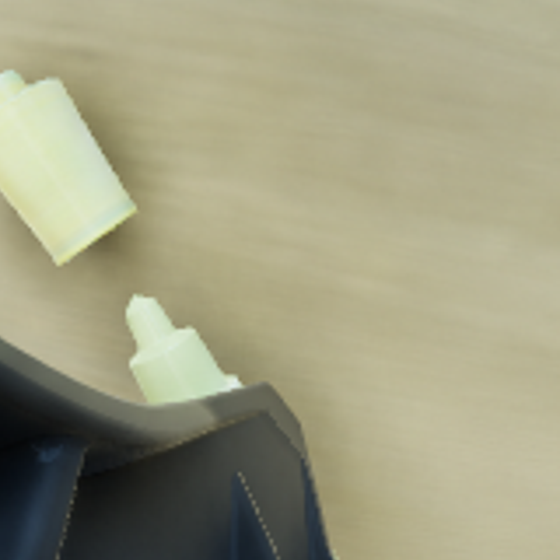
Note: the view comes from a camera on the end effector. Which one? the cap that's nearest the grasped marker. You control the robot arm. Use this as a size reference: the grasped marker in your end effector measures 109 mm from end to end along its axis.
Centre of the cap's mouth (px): (98,238)
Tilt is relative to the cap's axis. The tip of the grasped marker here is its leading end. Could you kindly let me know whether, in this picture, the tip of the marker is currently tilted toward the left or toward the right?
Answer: The tip is tilted toward the right.
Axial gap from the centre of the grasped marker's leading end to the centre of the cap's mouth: 10.4 mm
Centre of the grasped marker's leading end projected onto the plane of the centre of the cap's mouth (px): (94,240)
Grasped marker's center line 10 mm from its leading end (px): (164,351)
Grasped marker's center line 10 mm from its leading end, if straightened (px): (169,348)
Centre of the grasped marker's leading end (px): (133,295)
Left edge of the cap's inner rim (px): (66,260)
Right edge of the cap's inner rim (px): (131,215)
